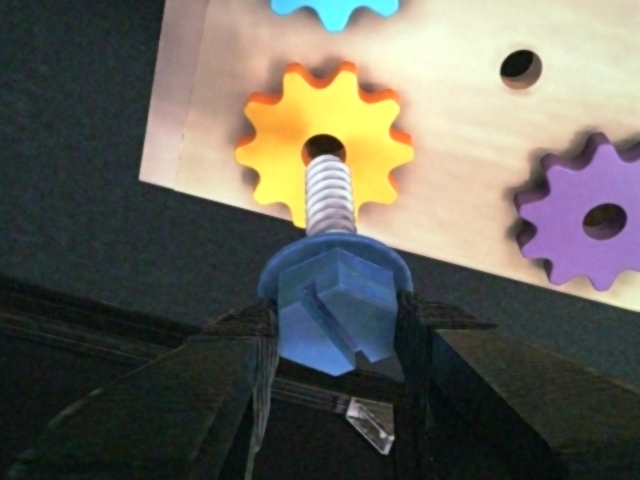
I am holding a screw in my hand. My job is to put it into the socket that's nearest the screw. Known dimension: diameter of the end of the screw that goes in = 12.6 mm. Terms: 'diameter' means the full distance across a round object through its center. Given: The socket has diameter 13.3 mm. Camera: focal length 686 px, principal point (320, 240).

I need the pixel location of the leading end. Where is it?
(325, 171)
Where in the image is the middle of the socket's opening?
(323, 155)
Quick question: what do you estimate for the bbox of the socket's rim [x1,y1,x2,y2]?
[301, 134, 345, 175]
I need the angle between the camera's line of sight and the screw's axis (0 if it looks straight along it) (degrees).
35
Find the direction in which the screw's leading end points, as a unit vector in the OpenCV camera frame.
[-0.03, -0.65, 0.76]
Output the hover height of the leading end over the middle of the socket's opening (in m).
0.019
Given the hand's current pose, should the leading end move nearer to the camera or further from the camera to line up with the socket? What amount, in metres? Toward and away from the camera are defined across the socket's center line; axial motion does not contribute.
0.004 m further
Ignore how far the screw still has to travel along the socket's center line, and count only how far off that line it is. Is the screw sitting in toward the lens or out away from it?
in
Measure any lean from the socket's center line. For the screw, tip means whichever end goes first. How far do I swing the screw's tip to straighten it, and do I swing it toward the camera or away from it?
8°, away from the camera
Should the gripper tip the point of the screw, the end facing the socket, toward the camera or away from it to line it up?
Away from it
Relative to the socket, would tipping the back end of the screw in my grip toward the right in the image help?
No
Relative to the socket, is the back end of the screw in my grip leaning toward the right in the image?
Yes
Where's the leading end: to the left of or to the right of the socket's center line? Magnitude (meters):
0.001 m right
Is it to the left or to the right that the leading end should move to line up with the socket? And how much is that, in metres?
0.001 m left
